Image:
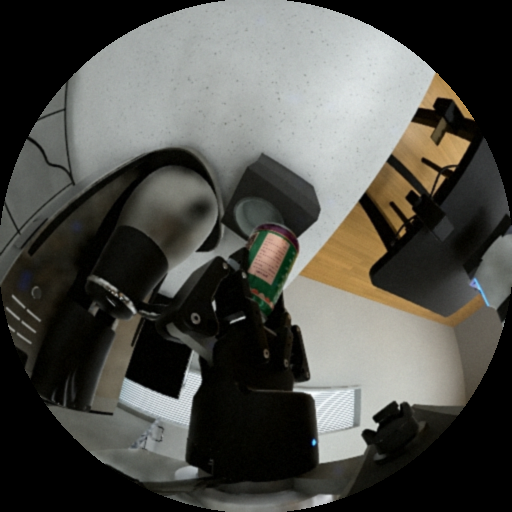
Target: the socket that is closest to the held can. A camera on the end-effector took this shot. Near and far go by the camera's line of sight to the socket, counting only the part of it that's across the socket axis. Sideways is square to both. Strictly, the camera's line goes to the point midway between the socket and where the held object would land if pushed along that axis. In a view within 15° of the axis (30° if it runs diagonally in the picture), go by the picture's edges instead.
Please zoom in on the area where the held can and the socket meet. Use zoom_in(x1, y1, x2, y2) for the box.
zoom_in(240, 170, 380, 310)
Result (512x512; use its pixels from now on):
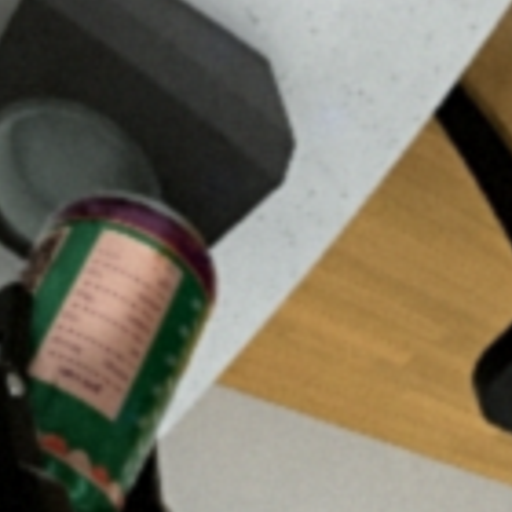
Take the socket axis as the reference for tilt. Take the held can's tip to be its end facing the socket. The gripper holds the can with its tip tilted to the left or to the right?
The tip is tilted to the left.
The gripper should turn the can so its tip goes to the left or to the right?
So the tip goes to the right.
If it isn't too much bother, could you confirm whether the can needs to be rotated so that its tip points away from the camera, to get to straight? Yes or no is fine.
Yes
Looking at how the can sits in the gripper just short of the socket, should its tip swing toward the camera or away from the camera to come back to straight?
Its tip should swing 7° away from the camera.
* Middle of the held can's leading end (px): (136, 252)
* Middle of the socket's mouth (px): (64, 190)
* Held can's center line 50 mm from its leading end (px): (71, 379)
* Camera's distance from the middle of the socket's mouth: 21.7 cm
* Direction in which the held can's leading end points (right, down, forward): [0.42, -0.75, 0.51]
